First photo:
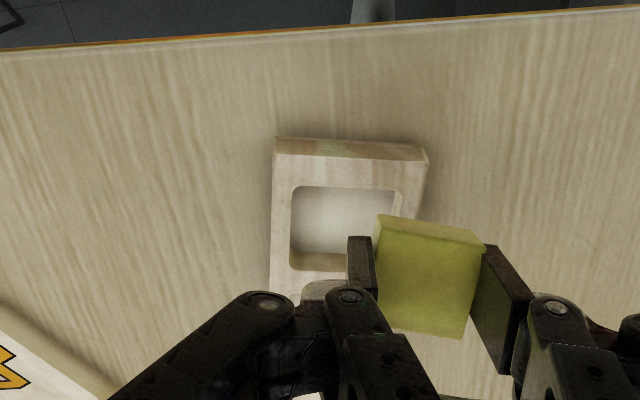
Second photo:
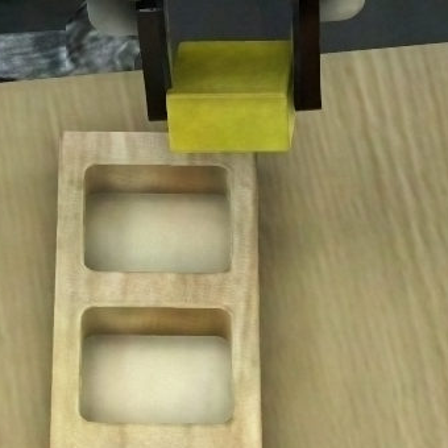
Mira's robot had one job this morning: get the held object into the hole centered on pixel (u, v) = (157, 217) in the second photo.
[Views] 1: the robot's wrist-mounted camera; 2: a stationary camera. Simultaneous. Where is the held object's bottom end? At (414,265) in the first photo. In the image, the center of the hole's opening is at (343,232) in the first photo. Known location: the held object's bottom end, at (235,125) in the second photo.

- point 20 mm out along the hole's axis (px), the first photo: (347,267)
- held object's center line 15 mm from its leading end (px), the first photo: (421,283)
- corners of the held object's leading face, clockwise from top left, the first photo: (376,212), (473,229), (450,316), (357,299)
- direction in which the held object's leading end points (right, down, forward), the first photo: [0.02, -0.25, 0.97]
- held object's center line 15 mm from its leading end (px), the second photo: (232,74)
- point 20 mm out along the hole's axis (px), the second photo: (157,166)
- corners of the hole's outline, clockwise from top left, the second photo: (84,163), (231,165), (231,273), (80,270)
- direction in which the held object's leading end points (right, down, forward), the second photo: [0.08, 0.85, 0.53]
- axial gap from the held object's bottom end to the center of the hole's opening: 27.6 mm
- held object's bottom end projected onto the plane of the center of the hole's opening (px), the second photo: (233,195)
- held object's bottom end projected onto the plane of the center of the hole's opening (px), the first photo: (400,217)
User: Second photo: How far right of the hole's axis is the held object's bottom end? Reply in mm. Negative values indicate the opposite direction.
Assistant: 20.4
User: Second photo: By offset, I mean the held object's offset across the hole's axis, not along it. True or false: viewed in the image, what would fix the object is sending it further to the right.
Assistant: False
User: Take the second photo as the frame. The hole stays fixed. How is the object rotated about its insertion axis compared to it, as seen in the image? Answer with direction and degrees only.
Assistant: clockwise 6 degrees
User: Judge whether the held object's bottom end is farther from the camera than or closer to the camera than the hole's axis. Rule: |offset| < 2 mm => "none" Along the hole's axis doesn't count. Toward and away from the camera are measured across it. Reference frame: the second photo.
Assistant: farther
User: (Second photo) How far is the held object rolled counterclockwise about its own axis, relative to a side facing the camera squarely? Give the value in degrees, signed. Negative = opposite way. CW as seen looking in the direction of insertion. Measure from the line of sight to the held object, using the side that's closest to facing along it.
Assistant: -8
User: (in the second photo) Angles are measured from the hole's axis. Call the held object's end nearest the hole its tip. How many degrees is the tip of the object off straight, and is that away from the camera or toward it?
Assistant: 18°, toward the camera
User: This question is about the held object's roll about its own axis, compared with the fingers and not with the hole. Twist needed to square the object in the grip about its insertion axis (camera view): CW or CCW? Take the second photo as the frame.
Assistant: CCW
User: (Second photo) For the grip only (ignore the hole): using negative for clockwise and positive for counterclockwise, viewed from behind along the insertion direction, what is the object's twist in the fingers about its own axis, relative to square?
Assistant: -7°
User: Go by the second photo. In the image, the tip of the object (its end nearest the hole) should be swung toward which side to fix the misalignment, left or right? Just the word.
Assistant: left
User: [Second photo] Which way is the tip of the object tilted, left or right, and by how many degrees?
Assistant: Right, 5 degrees
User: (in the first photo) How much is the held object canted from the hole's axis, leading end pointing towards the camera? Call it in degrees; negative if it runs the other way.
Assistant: -19
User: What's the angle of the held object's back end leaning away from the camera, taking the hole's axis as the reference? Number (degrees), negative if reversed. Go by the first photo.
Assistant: -19
